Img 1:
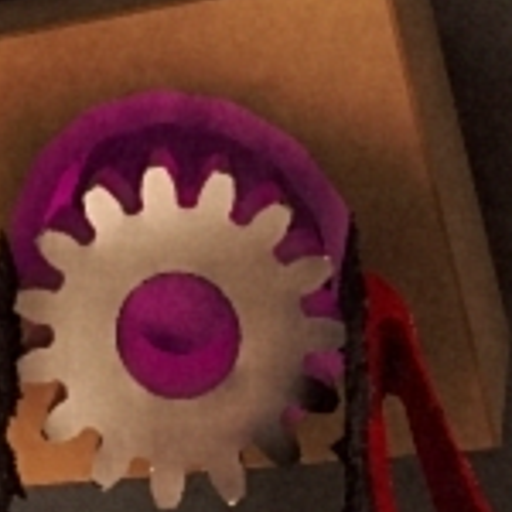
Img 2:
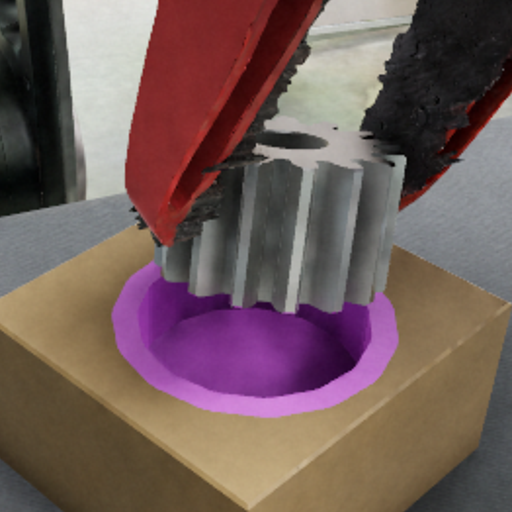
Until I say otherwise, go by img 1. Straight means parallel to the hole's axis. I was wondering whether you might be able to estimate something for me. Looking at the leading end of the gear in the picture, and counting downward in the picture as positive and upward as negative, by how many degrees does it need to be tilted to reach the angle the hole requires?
-13°

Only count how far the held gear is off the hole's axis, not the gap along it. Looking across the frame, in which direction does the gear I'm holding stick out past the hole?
To the right.

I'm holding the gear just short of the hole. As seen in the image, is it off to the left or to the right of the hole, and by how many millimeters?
To the right, 2.3 mm

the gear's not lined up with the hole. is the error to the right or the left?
to the right

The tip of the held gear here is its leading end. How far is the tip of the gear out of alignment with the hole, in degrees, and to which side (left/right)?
13 degrees, left

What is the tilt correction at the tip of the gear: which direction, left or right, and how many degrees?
Right, 13°

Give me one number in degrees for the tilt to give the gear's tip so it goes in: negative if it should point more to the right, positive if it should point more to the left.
-13°
